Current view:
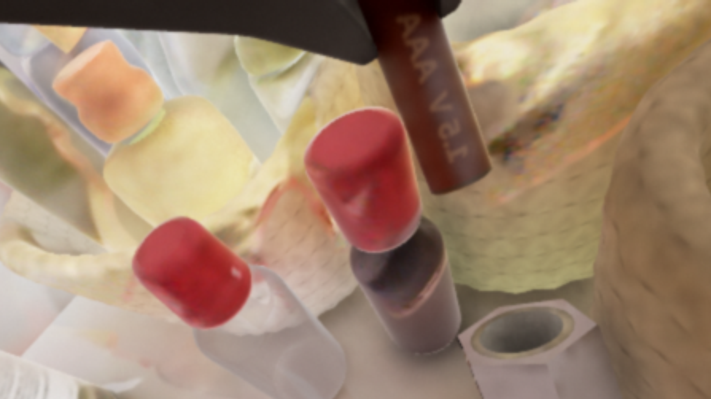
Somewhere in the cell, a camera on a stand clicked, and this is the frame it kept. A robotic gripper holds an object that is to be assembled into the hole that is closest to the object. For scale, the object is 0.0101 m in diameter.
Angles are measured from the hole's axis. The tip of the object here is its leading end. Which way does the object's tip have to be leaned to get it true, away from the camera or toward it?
Toward
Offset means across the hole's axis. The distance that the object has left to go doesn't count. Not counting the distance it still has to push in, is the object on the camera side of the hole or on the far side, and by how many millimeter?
On the camera side, 3.2 mm.
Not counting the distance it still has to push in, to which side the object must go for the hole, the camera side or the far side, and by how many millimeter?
To the far side, 3.2 mm.
